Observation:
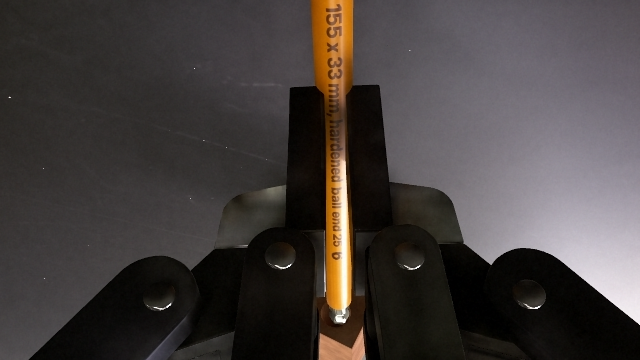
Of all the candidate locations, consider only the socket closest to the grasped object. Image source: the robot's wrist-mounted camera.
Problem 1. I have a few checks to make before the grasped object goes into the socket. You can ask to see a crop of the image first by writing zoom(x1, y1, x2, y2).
zoom(270, 230, 400, 360)
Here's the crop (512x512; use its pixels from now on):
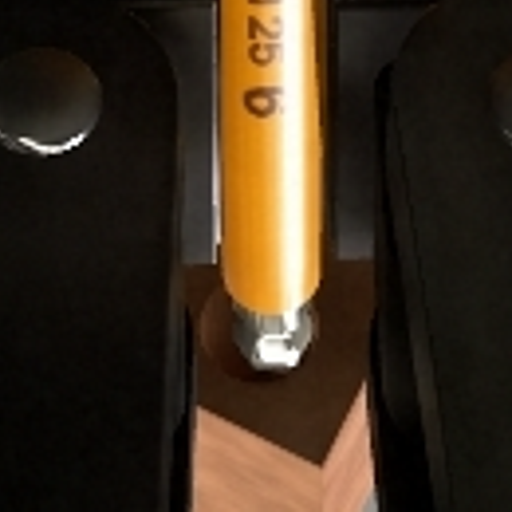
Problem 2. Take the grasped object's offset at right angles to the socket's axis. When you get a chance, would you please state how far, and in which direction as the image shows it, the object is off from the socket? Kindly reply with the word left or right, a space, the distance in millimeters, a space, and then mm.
right 1.1 mm
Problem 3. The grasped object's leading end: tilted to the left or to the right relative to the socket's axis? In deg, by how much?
Left, 1 deg
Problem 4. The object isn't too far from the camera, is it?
No, it isn't.
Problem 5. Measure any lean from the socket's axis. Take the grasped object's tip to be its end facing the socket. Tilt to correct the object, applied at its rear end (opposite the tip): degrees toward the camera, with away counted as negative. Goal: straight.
7°
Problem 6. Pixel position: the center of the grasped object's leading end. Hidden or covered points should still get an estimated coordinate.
[273, 342]
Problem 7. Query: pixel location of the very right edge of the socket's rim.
[318, 322]
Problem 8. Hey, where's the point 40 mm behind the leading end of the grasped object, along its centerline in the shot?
[268, 72]
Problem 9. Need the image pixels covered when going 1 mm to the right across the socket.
11.3
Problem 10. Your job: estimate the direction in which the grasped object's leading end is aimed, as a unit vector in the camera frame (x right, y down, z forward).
[0.03, 0.63, 0.78]
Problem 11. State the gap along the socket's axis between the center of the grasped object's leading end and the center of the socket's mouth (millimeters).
17.2 mm
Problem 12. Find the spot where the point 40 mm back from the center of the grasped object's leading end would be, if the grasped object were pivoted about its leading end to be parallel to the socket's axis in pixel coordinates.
[261, 139]
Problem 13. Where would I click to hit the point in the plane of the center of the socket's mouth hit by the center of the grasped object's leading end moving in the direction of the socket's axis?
[276, 410]
